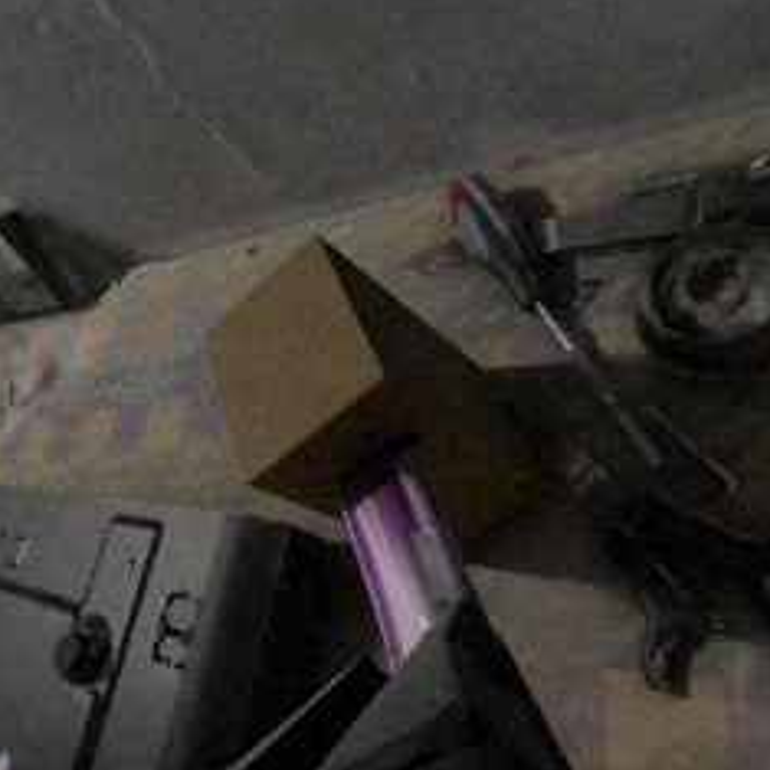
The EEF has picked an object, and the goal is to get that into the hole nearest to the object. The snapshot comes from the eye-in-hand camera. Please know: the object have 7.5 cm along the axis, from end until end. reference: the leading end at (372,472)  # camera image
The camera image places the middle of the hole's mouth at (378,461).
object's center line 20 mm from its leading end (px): (397,541)
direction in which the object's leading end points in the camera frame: [-0.24, -0.70, 0.67]
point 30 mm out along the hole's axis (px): (423,566)
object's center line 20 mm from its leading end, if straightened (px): (401,542)
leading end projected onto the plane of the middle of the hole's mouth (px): (367,461)
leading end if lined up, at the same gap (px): (383,473)
